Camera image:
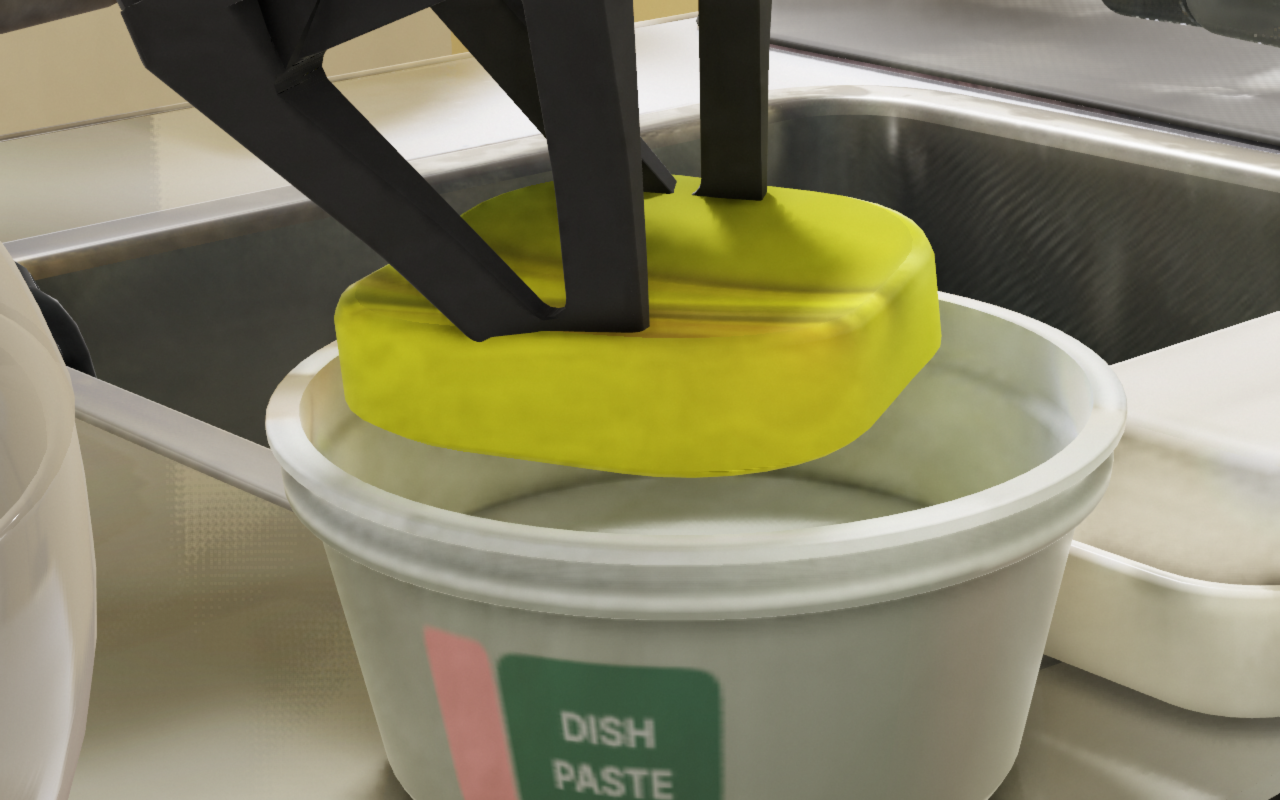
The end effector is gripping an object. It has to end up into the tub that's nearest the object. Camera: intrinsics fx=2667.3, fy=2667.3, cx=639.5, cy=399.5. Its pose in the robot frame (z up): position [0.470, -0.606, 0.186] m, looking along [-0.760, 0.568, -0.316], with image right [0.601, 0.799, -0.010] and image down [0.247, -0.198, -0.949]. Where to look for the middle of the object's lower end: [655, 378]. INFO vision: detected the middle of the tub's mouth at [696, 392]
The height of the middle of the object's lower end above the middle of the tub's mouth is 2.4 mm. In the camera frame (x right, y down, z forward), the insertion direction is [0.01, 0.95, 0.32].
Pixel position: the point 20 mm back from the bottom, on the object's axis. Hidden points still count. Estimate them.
[651, 250]
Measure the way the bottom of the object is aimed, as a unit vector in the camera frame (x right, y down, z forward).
[0.03, 0.94, 0.33]
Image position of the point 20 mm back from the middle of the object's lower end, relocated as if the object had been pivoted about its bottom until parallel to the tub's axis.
[654, 249]
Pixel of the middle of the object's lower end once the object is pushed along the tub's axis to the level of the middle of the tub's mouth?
[655, 392]
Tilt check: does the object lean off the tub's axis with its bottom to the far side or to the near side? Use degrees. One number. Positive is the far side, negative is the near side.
1
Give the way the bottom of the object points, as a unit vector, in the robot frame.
[0.00, 0.02, -1.00]
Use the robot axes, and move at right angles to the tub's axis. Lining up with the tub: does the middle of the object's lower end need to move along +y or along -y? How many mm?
+y, 5.0 mm
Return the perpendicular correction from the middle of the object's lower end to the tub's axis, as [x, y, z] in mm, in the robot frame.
[3.6, 5.0, 0.0]
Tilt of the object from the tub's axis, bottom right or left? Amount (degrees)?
Right, 1°
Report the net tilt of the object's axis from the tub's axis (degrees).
1°
